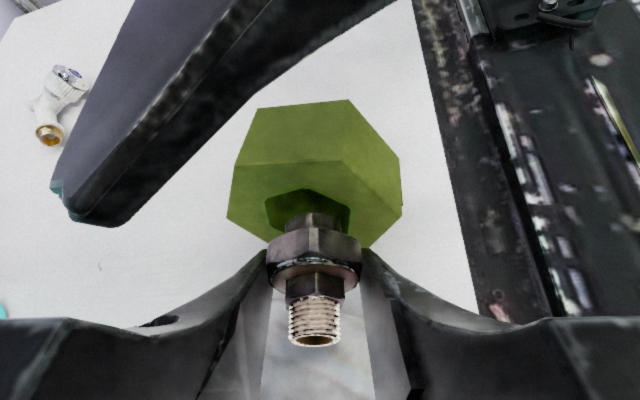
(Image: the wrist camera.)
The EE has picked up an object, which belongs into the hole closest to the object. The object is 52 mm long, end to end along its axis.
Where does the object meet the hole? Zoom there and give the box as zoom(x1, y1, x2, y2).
zoom(220, 130, 470, 380)
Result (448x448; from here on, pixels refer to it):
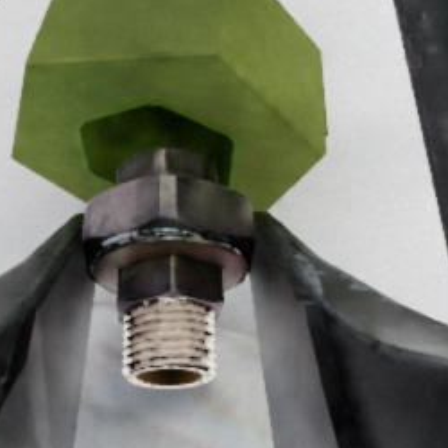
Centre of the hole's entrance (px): (157, 158)
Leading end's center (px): (168, 172)
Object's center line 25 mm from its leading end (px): (169, 259)
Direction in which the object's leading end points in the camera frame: [-0.01, -0.79, 0.62]
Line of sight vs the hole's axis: 56°
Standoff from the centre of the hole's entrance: 5 mm
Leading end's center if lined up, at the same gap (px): (154, 172)
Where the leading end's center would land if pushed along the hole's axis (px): (171, 158)
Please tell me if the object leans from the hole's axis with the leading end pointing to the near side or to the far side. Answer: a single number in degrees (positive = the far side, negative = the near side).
1
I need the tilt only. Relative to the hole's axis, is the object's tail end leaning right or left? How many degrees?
8° right
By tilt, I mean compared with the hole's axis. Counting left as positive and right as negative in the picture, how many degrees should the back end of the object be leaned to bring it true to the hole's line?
8°
